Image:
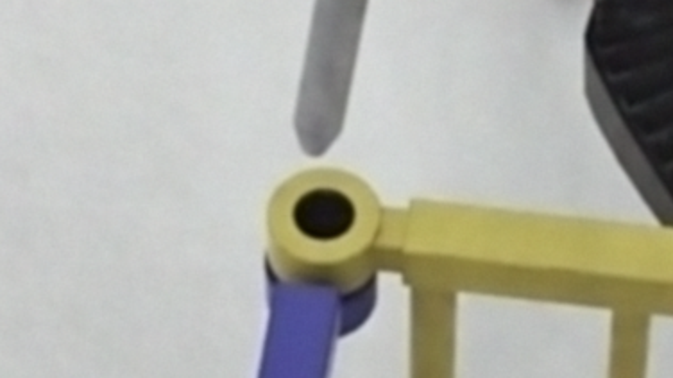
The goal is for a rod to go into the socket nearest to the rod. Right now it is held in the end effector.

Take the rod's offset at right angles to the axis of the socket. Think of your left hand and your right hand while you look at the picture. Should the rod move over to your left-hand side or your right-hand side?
It should move over to the right-hand side.
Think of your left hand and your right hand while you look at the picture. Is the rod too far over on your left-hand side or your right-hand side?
It's too far over on the left-hand side.
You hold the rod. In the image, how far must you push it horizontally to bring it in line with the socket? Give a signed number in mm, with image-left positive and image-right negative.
-1.1 mm
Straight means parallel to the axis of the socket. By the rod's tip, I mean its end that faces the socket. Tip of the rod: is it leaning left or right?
Left.
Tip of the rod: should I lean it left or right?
Right.
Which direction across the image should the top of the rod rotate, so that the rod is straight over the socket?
Left
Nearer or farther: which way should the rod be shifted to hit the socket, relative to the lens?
Farther
